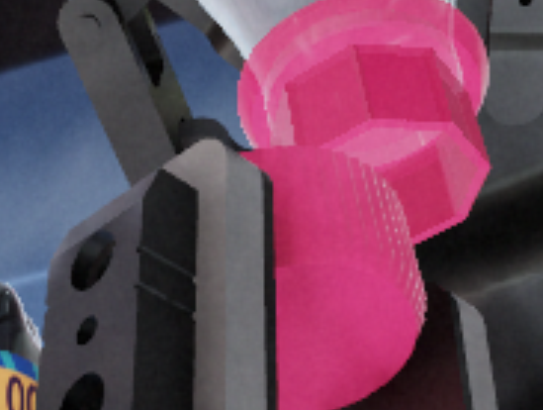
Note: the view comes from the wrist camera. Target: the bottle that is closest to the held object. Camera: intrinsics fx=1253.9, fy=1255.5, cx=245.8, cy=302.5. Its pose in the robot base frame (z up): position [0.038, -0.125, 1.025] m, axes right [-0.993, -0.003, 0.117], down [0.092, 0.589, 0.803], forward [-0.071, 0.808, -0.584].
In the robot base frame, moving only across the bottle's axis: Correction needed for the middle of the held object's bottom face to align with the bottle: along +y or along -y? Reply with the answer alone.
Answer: -y
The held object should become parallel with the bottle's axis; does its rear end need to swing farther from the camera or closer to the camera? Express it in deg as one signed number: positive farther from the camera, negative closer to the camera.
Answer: +4
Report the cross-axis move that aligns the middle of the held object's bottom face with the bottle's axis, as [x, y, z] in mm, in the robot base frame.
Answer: [-13.7, -2.4, 0.0]
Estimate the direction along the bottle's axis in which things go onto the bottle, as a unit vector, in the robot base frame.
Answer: [0.00, 0.00, -1.00]
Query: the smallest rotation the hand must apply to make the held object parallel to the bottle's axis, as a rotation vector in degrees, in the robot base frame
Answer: [-4, 0, 0]
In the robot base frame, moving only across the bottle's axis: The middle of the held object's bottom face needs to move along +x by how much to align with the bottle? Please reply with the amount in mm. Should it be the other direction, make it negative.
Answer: -14
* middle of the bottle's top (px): [386, 191]
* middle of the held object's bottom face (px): [276, 241]
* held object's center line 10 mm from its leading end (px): [287, 305]
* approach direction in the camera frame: [-0.12, -0.80, 0.58]
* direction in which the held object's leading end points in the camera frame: [-0.11, -0.76, 0.64]
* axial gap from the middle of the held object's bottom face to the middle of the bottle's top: 4 mm
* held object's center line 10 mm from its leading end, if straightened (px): [287, 309]
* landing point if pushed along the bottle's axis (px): [271, 214]
